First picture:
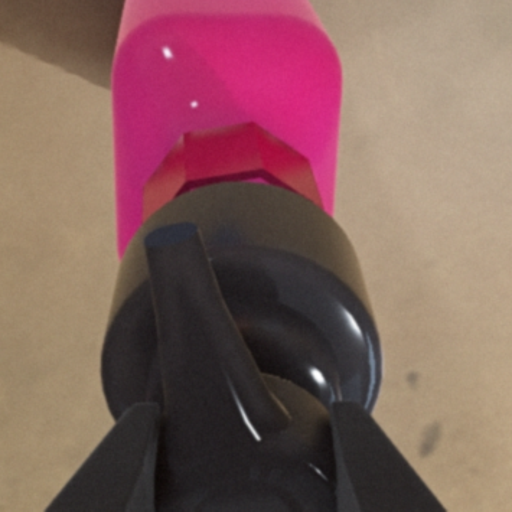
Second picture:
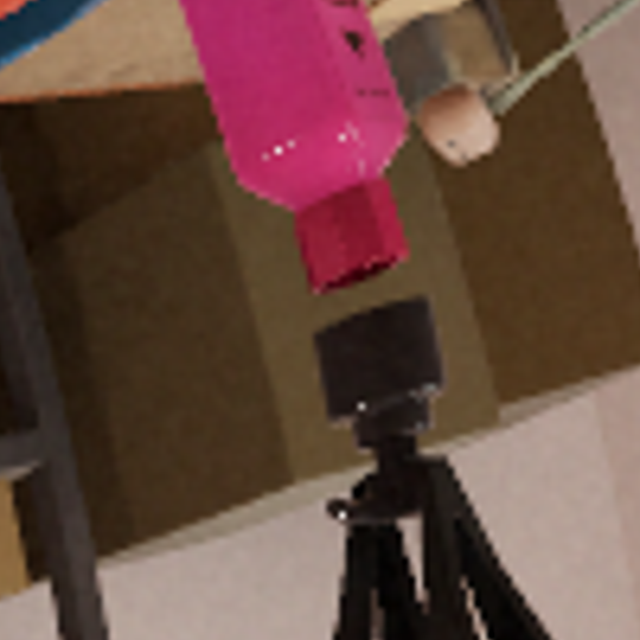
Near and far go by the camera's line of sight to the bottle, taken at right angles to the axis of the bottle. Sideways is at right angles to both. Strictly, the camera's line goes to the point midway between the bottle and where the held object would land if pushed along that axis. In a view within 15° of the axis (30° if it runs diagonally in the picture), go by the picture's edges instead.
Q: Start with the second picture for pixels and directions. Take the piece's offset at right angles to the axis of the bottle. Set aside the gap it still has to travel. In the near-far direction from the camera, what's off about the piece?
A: It's too far from the camera.

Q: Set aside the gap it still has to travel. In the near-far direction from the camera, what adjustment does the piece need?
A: Move it nearer the camera.

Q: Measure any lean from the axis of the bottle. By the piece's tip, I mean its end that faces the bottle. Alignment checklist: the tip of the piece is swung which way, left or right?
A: right

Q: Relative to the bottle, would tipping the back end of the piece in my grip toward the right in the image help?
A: Yes
